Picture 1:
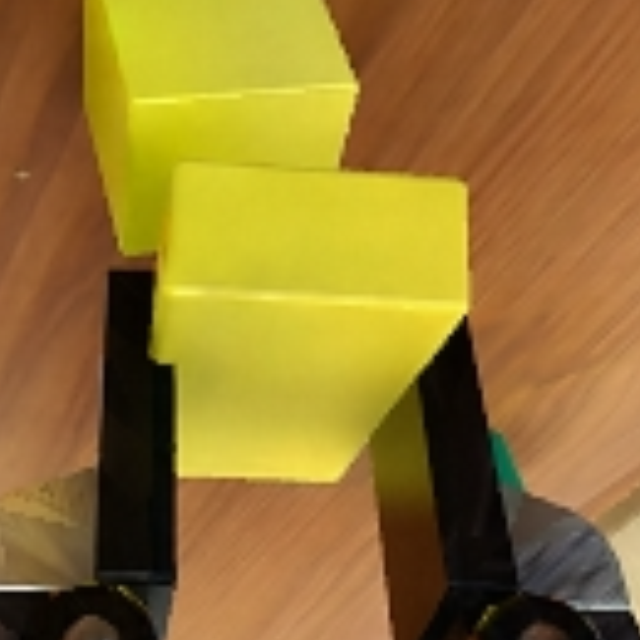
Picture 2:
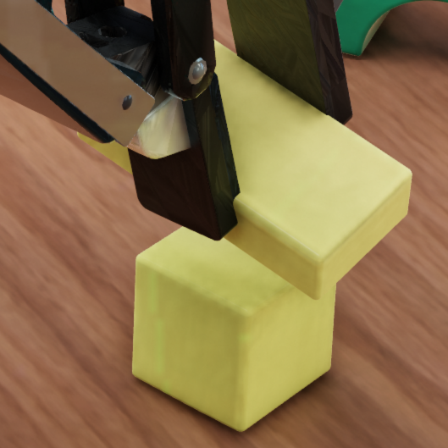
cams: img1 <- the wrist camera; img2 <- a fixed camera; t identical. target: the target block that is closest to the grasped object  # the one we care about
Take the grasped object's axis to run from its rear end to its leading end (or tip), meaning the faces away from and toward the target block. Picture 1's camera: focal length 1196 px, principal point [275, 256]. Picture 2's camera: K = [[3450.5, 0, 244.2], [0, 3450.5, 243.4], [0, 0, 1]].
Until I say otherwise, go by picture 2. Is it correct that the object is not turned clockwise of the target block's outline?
Yes

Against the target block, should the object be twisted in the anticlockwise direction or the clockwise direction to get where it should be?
clockwise

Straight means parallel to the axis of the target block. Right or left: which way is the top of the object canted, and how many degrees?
Right, 2 degrees

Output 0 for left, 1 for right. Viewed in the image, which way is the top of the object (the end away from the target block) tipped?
1

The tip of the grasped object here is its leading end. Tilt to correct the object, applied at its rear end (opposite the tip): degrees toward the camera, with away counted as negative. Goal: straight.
-17°

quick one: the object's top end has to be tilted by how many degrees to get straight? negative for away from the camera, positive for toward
-17°

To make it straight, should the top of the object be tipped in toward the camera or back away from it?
It should be tipped 17 degrees back away from the camera.
